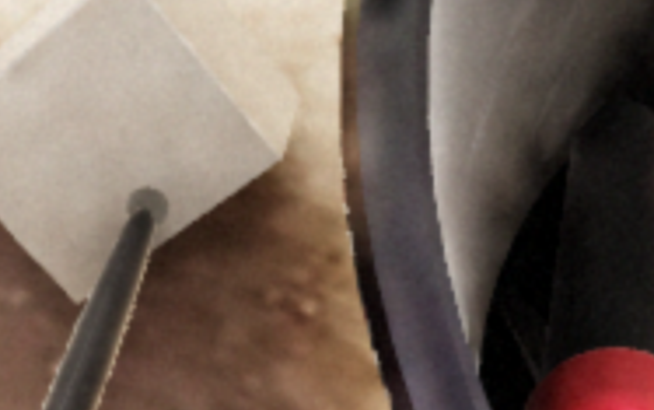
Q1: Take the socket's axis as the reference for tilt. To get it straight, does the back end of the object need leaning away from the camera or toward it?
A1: Toward the camera

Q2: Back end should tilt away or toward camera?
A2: toward

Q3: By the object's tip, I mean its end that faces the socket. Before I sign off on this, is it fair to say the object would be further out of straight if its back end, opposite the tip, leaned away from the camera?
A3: Yes

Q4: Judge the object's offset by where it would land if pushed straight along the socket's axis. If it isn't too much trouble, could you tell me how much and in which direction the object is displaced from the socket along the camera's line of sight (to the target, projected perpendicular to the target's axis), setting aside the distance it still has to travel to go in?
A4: 2 mm away from the camera

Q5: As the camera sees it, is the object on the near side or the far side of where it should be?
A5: the far side

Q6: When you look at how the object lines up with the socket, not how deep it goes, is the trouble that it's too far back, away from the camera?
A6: Yes
